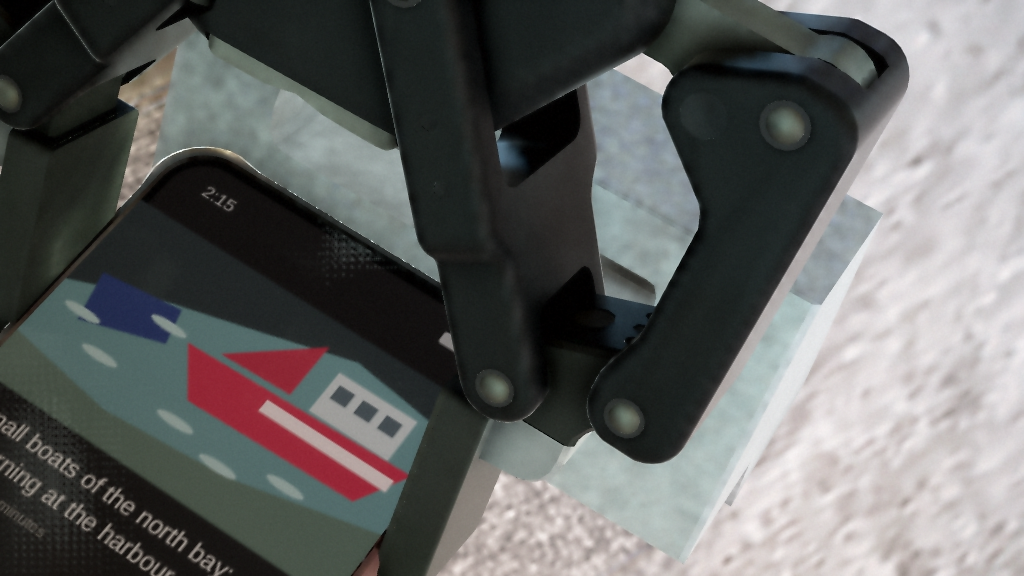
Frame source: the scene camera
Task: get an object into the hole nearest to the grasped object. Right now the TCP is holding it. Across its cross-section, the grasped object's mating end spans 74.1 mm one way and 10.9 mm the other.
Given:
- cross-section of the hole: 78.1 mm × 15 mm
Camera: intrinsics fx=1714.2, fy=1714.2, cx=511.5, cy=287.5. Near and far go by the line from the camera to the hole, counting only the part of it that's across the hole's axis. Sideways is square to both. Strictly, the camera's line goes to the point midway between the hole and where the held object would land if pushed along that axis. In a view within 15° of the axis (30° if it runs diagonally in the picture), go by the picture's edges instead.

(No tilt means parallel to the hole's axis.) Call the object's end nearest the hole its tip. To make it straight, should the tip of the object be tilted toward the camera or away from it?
The tip should be tilted 23° away from the camera.
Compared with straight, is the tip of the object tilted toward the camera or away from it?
The tip is tilted 23° toward the camera.
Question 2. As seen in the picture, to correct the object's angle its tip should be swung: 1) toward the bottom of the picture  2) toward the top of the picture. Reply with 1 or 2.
1
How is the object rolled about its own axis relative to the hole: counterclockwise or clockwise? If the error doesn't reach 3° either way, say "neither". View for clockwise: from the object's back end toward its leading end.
neither
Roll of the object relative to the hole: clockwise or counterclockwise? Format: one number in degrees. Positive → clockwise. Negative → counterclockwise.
1
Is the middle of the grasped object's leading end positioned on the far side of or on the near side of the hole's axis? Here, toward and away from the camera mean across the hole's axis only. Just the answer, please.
Far side
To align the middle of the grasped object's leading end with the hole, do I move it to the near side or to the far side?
Near side
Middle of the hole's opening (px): [455, 212]
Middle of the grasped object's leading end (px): [367, 241]
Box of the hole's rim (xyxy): [264, 73, 663, 354]
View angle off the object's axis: 64°
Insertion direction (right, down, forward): [0.44, -0.44, 0.78]
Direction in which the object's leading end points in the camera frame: [0.54, -0.70, 0.47]
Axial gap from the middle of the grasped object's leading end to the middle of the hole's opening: 16.8 mm
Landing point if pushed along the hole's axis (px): [415, 201]
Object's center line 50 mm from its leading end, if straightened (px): [192, 383]
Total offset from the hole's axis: 8.0 mm
